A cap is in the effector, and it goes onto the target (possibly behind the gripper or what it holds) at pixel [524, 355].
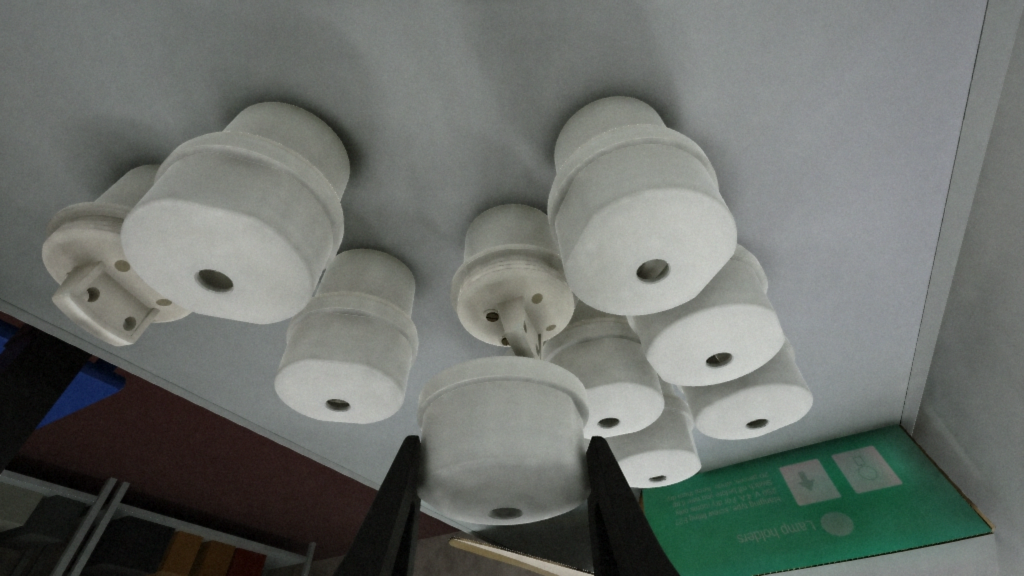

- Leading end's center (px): [503, 403]
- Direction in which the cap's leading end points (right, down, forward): [-0.03, -0.72, 0.69]
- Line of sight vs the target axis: 54.3°
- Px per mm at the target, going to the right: 3.0
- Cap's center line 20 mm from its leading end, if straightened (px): [504, 469]
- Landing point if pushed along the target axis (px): [502, 354]

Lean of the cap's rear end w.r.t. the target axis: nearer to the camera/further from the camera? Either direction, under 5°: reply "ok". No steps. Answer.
ok

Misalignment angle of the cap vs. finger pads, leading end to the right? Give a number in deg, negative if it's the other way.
-1.3

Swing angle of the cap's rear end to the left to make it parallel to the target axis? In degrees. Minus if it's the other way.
+0.3

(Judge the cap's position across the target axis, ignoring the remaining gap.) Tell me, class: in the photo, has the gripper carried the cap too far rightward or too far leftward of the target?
It has carried it too far leftward.

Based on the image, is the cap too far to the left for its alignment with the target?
Yes
